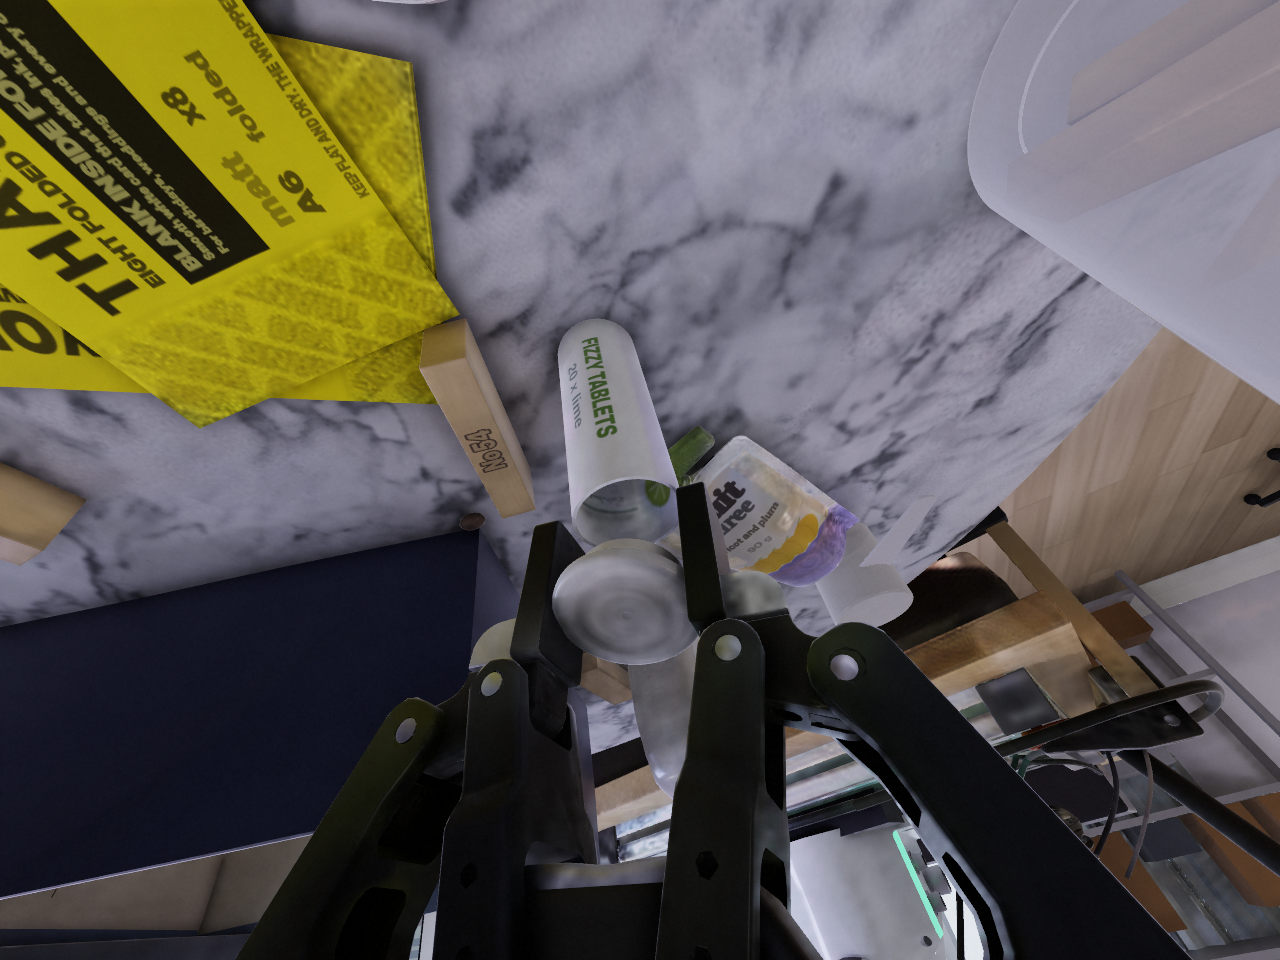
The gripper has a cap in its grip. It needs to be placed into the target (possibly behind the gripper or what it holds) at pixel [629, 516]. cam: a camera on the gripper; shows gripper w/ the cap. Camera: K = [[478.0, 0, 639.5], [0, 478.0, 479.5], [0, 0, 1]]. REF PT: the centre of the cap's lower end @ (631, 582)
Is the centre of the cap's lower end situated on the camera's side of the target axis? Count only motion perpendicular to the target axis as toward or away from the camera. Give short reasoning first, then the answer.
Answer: Leading end at (631, 582), target at (629, 516)
Gap along the axis ≈ 16.4 mm
Pushed straight in, it lands at (622, 530)
Its miss has a component of 12.8 px away from the camera
Scale that way ≈ 2.37 px/mm
Offset = 12.8 / 2.37 = 5.4 mm
Answer: No
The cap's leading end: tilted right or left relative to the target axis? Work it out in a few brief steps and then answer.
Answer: Leading end at (631, 582)
10 mm back along its center line: (627, 612)
If it were straight, that would be at (638, 619)
The difference has a component of 9.7 px left
At about 4.34 px/mm, that's 9.7 / 4.34 = 2.2 mm
Its tail end leans asin(2.2 / 10) = 13° that way, so its leading end points right
Answer: Right
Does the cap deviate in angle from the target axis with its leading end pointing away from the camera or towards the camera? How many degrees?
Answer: 16° away
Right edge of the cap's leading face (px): (687, 579)
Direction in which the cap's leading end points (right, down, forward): [0.09, -0.51, 0.85]
